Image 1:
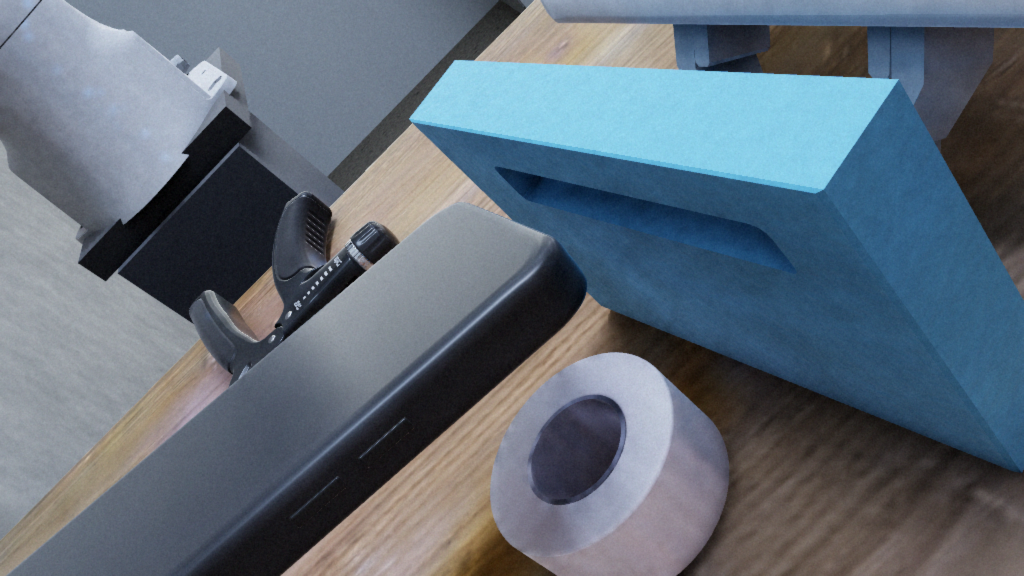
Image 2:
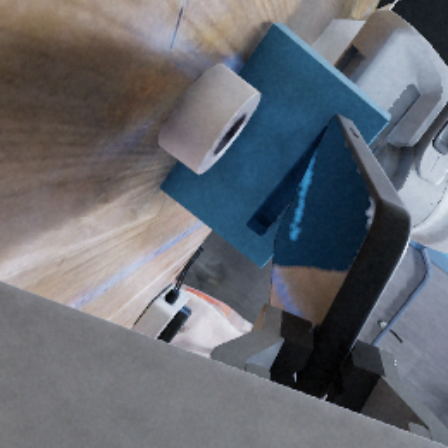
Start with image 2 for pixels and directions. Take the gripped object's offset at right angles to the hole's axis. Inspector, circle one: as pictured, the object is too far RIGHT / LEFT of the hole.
Right
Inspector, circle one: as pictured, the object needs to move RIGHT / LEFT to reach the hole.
Left
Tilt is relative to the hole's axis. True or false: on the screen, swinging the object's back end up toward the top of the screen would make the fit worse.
True
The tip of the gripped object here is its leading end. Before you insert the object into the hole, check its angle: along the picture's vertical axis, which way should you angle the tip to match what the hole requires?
Up
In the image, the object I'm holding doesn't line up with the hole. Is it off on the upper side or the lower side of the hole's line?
upper
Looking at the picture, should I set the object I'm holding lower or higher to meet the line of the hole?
lower
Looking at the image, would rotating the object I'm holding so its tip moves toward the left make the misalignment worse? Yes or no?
Yes
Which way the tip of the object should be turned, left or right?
It should be turned to the right.
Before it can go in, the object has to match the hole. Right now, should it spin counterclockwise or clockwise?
clockwise
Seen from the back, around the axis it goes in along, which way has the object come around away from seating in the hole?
Counterclockwise
